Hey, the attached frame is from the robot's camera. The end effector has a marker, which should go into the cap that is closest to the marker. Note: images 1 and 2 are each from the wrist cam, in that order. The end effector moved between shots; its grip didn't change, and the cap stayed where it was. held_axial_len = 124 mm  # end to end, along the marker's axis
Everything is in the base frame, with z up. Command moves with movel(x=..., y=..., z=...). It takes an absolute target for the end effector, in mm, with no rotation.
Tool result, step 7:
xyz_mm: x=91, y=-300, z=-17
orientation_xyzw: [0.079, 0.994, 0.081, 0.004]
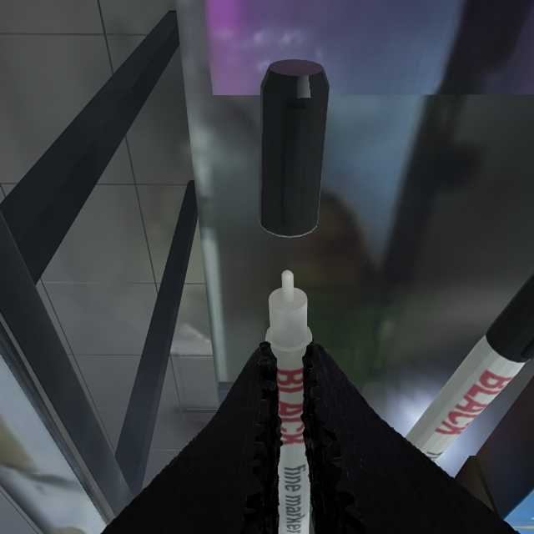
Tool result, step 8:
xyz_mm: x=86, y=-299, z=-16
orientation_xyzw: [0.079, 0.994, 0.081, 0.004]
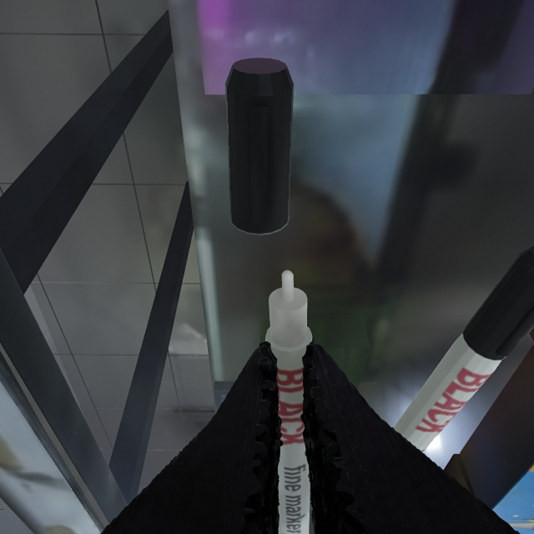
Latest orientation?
[0.079, 0.994, 0.081, 0.004]
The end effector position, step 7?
x=91, y=-300, z=-17
